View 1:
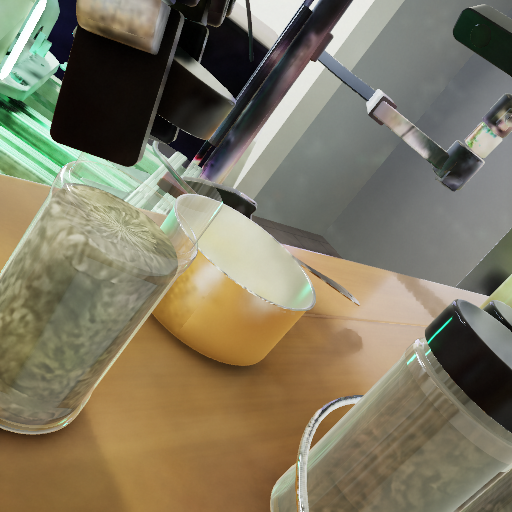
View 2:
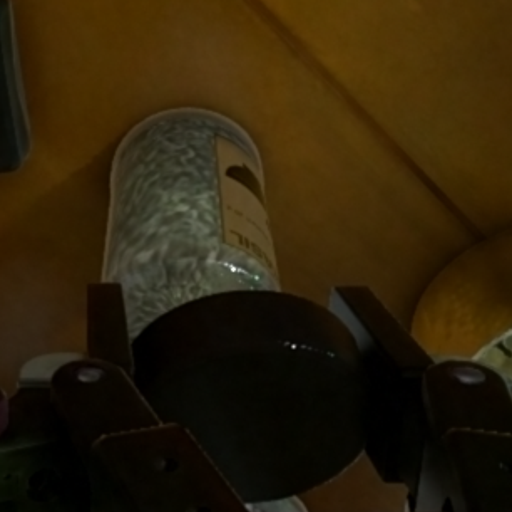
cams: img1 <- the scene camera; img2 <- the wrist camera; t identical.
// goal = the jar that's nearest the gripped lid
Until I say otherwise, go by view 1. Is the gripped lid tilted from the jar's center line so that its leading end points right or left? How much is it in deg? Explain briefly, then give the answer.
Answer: Leading end at [144, 86]
10 mm back along its center line: [166, 57]
If it were straight, that would be at [163, 55]
The difference has a component of 2.5 px right
At about 3.89 px/mm, that's 2.5 / 3.89 = 0.6 mm
Its back end leans asin(0.6 / 10) = 3° that way, so its leading end points left
Answer: left, 3 degrees

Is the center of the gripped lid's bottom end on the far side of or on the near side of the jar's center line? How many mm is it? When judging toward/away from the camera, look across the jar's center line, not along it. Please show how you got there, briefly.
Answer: View 1: leading end at [144, 86], jar at [135, 206]
View 2: leading end at [238, 377], jar at [190, 339]
Let g be the gap along the axis, d the offset away from view 1's camera, and s the offset to the right in view 1
s ≈ -15.6 mm
In view 1 it looks 28.5 mm out along the axis: 0.92 g + 0.38 d + 0.02 s = 28.5
In view 2 it looks 8.8 mm across the axis (right is positive): 1.0 d + 0.02 s = 8.8
Solving: g = 27.6 mm, d = 9.1 mm
Answer: far side, 9.1 mm

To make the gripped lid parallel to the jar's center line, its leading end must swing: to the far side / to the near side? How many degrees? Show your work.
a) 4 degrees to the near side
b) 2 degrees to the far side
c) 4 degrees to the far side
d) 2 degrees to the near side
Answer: If it were straight, the gripped lid would be seen about 77° from end-on
It's seen about 81° from end-on
Its back end leans 81 - 77 = 4° to the far side, so its leading end points to the near side
Answer: c
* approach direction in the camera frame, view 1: [-0.59, 0.74, 0.34]
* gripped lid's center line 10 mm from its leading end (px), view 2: [246, 419]
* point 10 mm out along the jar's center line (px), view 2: [190, 371]
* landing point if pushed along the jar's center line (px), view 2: [229, 284]
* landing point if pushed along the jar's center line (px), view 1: [94, 166]

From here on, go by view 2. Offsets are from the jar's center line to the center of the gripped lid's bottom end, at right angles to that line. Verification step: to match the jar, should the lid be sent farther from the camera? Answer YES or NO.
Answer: YES
